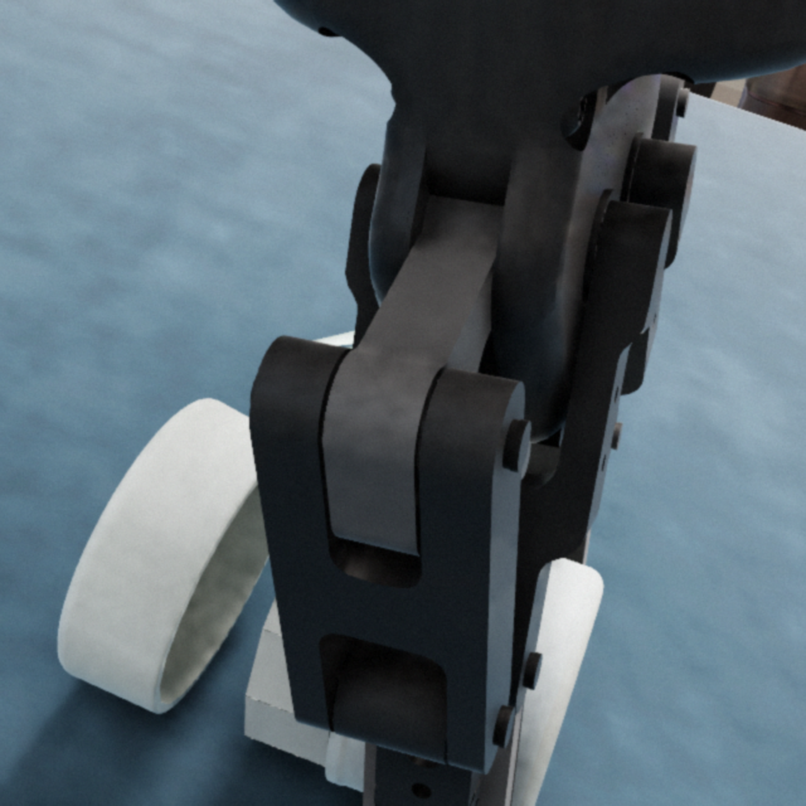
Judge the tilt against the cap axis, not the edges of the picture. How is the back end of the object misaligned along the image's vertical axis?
Tilted up

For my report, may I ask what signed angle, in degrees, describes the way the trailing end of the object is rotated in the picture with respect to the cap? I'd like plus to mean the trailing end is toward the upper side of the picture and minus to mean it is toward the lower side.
+6.5°

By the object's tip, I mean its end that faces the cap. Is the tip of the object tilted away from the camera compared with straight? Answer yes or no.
yes

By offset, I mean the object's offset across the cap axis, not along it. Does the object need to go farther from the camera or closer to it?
Closer to the camera, by 5 mm.

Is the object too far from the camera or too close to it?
Too far from the camera, by 5 mm.

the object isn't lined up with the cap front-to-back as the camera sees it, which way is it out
back, away from the camera
